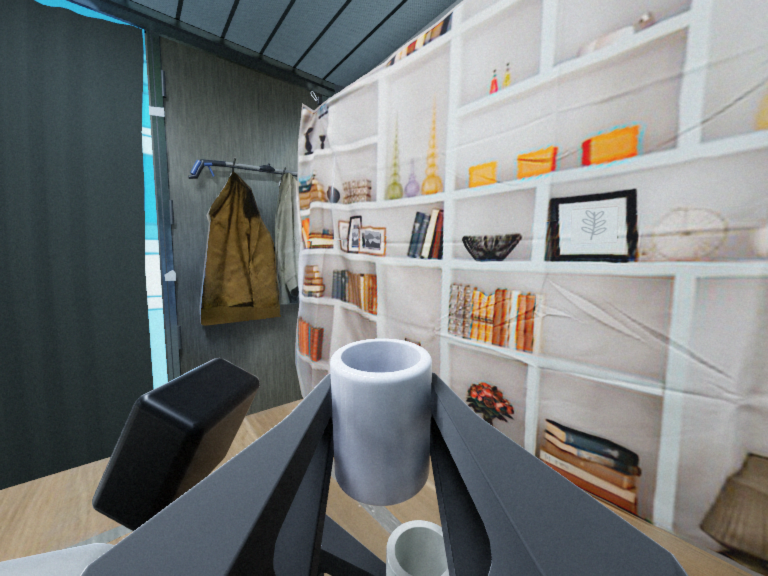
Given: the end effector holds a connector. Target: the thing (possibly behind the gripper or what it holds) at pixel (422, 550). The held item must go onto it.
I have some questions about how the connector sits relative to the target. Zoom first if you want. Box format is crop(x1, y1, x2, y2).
crop(210, 206, 580, 576)
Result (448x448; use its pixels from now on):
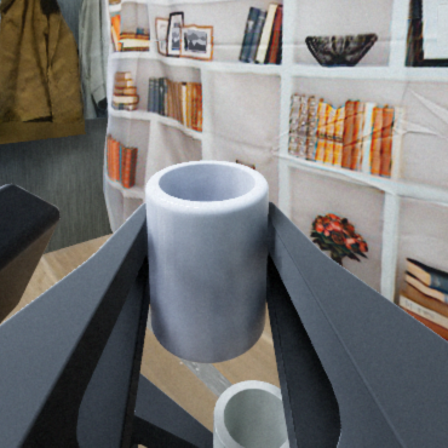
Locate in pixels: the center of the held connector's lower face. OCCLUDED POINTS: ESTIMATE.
(208, 315)
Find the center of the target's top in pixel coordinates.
(257, 416)
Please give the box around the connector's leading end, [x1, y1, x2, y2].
[151, 278, 265, 365]
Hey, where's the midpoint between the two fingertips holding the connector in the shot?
(207, 217)
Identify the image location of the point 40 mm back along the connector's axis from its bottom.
(207, 187)
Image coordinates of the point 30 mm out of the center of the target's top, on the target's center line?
(257, 320)
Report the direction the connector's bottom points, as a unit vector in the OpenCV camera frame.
[0.01, 0.98, 0.18]
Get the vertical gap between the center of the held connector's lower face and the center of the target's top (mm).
29.9 mm
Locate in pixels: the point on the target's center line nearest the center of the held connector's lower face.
(257, 320)
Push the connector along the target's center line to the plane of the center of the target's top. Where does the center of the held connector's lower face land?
(209, 410)
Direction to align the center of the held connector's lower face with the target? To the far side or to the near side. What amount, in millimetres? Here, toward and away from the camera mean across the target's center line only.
near side, 1.3 mm
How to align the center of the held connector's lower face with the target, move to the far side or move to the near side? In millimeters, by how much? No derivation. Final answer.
near side, 1.3 mm
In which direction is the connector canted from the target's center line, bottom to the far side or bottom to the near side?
far side
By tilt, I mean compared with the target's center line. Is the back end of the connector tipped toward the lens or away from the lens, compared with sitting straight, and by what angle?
Toward the lens, 5.7°
